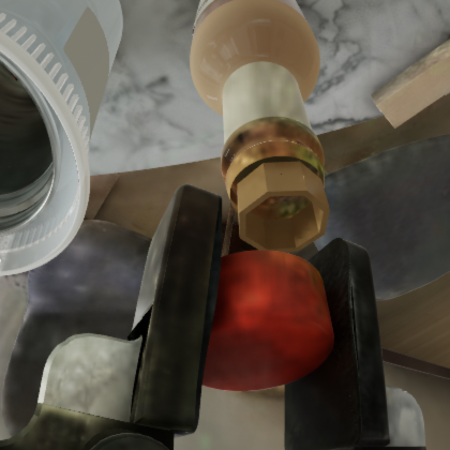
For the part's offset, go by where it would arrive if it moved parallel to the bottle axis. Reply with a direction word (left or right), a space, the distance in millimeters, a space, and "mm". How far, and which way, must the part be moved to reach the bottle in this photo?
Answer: right 8.2 mm
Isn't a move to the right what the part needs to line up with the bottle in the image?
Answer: Yes
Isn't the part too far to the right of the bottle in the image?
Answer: No
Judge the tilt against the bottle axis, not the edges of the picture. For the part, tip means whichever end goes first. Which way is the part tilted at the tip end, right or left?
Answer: Left
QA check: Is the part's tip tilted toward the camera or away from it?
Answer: The tip is tilted 7° away from the camera.
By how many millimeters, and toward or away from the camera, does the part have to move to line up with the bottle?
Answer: 5.2 mm away from the camera.
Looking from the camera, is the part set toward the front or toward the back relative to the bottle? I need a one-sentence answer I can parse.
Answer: It is set toward the front.
